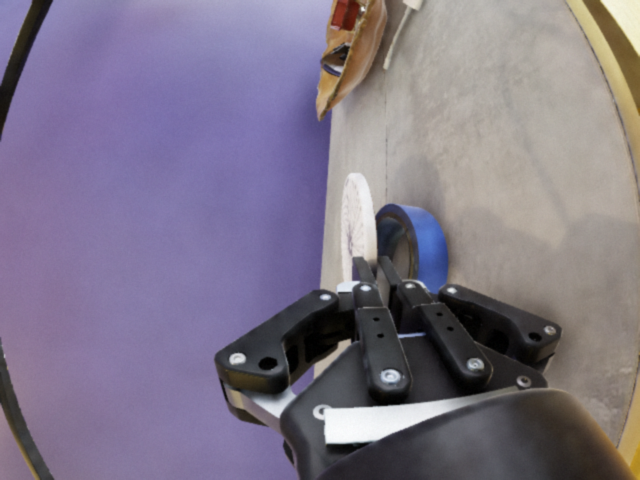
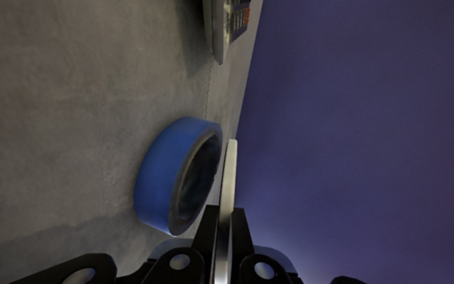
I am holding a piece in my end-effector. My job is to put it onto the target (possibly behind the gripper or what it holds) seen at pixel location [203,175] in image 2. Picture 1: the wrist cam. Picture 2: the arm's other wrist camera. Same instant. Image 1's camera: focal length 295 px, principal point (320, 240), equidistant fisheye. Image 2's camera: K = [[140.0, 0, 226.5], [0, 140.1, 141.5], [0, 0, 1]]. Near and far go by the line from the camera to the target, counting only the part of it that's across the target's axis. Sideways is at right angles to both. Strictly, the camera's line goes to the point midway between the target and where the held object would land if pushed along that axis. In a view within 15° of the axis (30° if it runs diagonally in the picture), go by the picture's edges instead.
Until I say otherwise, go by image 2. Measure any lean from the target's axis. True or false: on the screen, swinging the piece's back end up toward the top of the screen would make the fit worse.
True
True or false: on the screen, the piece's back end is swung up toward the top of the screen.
True
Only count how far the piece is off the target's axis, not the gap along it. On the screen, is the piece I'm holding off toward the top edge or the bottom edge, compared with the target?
bottom
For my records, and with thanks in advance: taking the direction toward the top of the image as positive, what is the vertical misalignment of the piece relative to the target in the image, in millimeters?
-13 mm
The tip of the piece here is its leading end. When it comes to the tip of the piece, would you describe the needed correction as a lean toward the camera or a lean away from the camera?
Away
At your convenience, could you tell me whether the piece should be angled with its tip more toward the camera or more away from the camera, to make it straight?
Away
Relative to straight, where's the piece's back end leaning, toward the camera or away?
It's leaning away from the camera.
